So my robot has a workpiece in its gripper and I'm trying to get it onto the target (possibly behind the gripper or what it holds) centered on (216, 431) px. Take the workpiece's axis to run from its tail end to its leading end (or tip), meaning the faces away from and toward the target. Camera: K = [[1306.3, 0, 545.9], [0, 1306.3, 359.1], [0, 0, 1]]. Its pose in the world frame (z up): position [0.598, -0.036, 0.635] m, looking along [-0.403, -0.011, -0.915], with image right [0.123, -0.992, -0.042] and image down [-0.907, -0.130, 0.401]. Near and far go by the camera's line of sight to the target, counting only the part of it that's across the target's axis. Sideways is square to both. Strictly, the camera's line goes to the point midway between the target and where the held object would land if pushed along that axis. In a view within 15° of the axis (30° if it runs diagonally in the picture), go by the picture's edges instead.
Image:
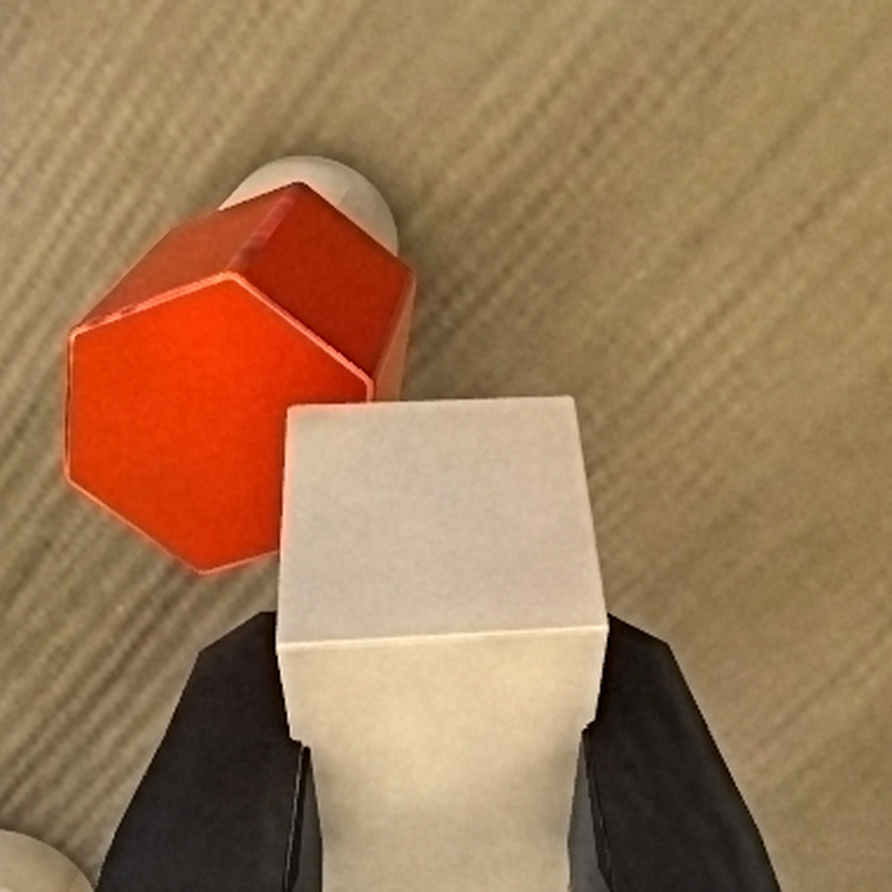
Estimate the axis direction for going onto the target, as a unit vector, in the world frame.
[0.00, 0.00, -1.00]
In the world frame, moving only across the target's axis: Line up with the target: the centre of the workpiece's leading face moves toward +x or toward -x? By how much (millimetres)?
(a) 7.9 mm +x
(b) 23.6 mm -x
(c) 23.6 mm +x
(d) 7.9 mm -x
a
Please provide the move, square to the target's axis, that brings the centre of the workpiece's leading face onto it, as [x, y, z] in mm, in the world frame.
[7.9, 30.7, 0.0]
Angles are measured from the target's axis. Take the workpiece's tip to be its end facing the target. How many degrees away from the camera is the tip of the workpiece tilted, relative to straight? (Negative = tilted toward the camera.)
-17°
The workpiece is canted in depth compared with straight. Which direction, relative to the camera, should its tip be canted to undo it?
Away from the camera
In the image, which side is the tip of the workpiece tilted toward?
Left
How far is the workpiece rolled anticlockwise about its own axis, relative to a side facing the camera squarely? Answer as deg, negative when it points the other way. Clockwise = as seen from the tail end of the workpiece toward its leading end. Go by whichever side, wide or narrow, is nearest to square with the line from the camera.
-1
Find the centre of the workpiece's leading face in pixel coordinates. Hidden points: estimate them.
[434, 578]
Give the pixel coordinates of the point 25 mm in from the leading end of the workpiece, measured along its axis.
[443, 770]
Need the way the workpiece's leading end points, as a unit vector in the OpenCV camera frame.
[-0.10, -0.70, 0.70]
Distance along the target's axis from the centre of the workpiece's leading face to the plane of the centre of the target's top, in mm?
14.8 mm
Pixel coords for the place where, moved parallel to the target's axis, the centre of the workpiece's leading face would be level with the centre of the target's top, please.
[448, 515]
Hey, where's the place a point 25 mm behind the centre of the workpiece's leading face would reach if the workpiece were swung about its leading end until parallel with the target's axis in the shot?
[405, 712]
